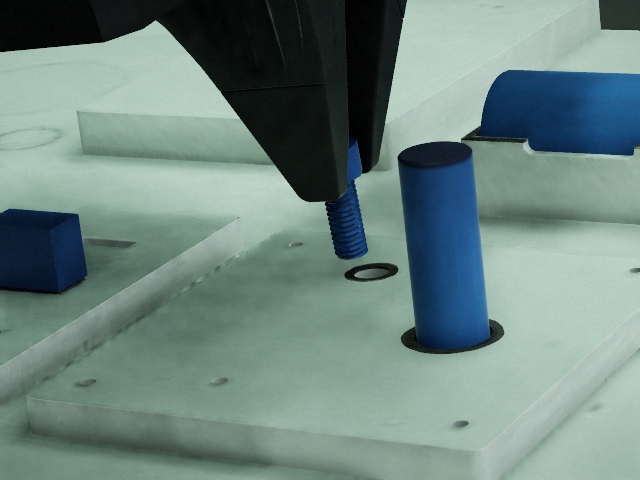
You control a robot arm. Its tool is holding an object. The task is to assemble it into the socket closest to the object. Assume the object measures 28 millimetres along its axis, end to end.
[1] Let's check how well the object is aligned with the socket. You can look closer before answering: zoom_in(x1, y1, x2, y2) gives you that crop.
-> zoom_in(270, 170, 400, 300)
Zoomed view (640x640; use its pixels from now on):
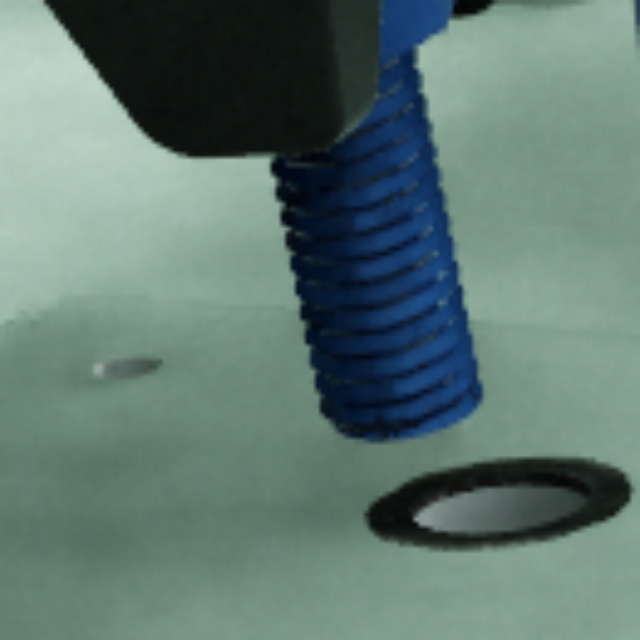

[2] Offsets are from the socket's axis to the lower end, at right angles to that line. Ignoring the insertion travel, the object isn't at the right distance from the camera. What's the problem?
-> It's too far from the camera.

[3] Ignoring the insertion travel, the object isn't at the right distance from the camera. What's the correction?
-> Bring it closer to the camera.

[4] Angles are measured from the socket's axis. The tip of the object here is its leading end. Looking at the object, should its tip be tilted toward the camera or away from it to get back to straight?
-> toward

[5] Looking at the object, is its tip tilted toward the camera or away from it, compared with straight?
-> away
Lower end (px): x=402, y=405
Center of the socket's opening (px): x=500, y=502
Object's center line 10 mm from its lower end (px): x=364, y=218
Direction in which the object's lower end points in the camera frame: [0.18, 0.89, 0.41]
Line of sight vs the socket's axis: 71°
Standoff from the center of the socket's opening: 4.5 mm
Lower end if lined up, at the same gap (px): x=490, y=412
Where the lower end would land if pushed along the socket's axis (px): x=412, y=495
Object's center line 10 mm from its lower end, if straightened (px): x=379, y=208
